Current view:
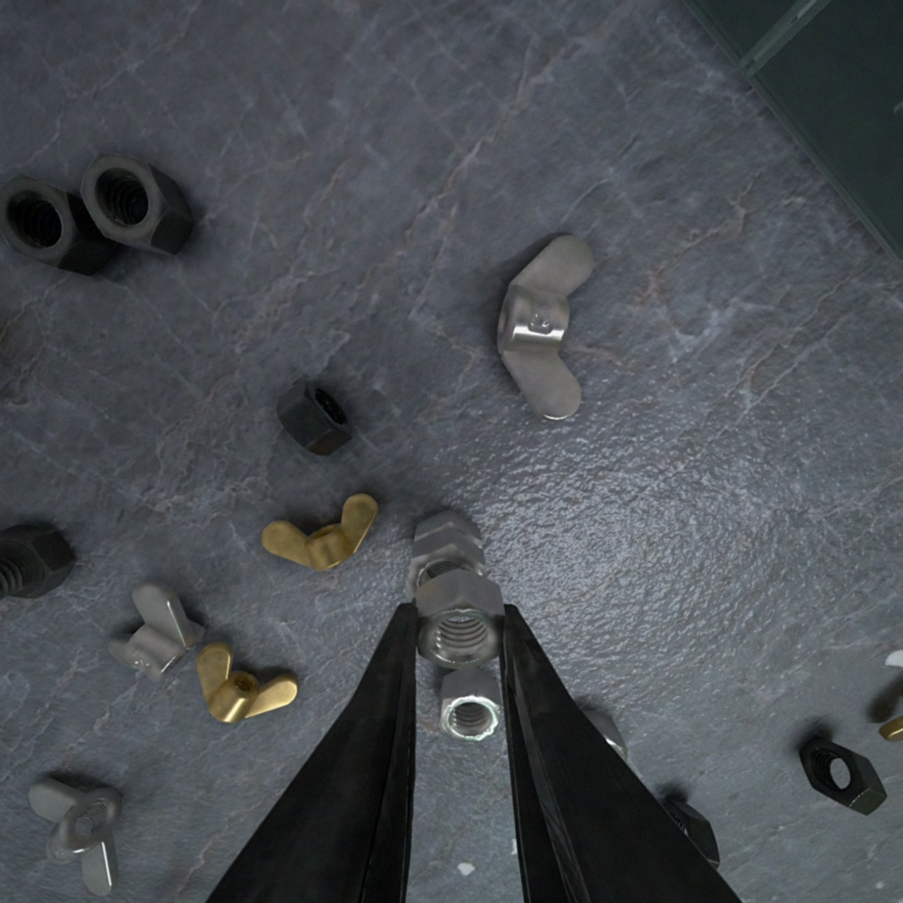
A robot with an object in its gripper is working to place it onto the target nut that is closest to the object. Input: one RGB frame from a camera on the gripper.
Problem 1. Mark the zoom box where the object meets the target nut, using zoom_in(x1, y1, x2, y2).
zoom_in(400, 480, 570, 650)
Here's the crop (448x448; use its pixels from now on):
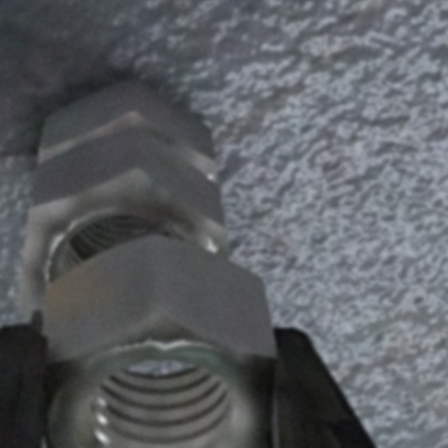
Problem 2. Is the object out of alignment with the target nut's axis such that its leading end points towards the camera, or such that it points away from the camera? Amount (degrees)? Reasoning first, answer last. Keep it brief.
If it were straight, the object would be seen about 37° from end-on
It's seen about 47° from end-on
Its back end leans 47 - 37 = 10° away from the camera, so its leading end points towards the camera
=> towards, 10°
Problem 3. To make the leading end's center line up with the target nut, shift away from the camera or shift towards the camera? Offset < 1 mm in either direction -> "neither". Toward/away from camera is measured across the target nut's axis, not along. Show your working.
Leading end at x=156, y=319, target nut at x=120, y=276
Gap along the axis ≈ 5.4 mm
Pushed straight on, it lands at x=154, y=289
Its miss has a component of 13.9 px away from the camera
Scale that way ≈ 7.53 px/mm
Offset = 13.9 / 7.53 = 1.8 mm
=> towards
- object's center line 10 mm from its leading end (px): x=159, y=397
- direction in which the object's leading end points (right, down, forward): [-0.01, -0.41, 0.91]
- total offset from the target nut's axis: 4.3 mm
